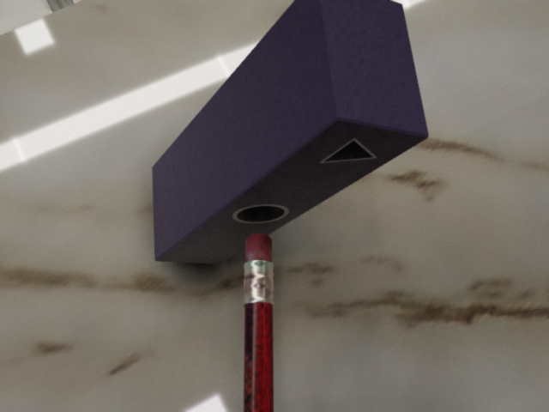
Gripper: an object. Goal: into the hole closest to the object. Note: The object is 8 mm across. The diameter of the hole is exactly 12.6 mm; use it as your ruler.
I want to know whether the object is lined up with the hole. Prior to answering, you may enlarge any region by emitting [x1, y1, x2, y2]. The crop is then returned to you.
[140, 190, 340, 390]
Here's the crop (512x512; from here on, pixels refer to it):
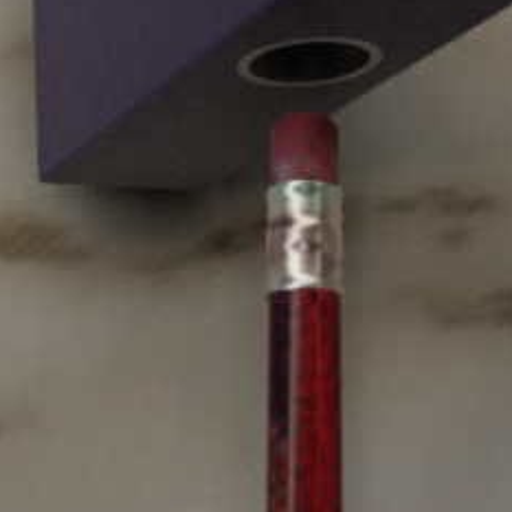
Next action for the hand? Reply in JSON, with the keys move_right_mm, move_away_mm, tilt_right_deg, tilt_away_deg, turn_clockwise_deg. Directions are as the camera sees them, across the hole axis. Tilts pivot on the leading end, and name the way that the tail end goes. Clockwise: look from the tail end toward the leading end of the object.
{"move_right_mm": 1.1, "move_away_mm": -8.1, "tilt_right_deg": 5, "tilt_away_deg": 5, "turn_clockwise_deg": 0}
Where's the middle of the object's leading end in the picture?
(304, 121)
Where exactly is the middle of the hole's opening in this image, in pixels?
(309, 62)
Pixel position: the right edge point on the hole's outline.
(370, 57)
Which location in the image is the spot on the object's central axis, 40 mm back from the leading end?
(304, 506)
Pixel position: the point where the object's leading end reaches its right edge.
(338, 121)
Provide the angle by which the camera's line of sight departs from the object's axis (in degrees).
69°
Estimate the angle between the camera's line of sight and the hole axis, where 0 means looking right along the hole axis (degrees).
71°
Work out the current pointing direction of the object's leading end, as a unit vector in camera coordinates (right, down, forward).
[-0.01, -0.91, 0.41]
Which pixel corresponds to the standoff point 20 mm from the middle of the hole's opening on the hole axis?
(327, 252)
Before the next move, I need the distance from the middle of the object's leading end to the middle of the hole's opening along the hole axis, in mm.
4 mm
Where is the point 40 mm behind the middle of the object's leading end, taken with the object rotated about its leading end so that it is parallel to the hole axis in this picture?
(339, 507)
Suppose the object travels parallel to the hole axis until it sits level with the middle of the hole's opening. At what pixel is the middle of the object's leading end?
(301, 87)
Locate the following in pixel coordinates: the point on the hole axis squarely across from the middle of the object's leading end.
(312, 98)
